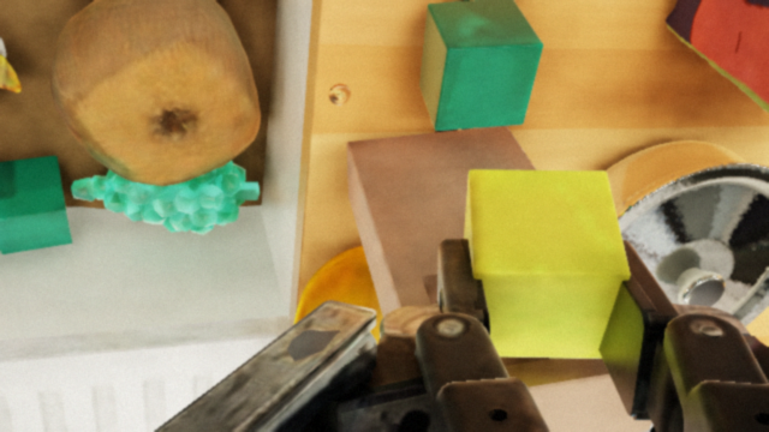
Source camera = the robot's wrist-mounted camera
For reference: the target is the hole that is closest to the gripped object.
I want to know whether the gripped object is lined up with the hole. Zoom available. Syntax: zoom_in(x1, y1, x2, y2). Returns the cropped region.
zoom_in(360, 42, 750, 432)
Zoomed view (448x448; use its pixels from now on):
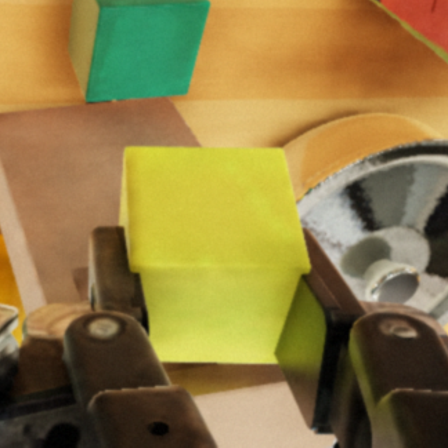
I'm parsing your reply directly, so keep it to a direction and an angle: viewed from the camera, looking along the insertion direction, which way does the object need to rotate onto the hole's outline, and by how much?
counterclockwise 14.1°
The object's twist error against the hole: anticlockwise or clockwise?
The twist error is clockwise.
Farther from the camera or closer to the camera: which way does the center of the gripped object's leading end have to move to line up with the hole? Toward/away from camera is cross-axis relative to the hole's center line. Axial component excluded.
farther
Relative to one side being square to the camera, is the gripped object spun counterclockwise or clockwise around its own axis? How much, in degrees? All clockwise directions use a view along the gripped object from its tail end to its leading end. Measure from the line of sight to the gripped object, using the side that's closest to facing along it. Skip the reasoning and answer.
counterclockwise, 13.2°
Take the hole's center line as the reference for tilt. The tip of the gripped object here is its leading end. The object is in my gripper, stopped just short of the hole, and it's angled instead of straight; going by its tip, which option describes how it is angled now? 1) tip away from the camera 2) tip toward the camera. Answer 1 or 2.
1
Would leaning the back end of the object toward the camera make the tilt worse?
Yes
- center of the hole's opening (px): [167, 309]
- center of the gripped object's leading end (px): [193, 302]
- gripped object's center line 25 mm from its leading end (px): [208, 219]
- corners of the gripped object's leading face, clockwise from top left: [117, 245], [258, 247], [279, 365], [121, 362]
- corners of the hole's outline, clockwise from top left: [69, 269], [214, 249], [277, 354], [110, 381]
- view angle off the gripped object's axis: 37.1°
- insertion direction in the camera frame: [0.00, 0.81, 0.59]
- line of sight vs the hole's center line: 47.2°
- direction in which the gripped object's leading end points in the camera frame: [0.03, 0.68, 0.73]
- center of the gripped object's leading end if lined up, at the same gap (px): [170, 281]
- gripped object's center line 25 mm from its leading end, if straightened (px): [208, 201]
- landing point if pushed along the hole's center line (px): [189, 329]
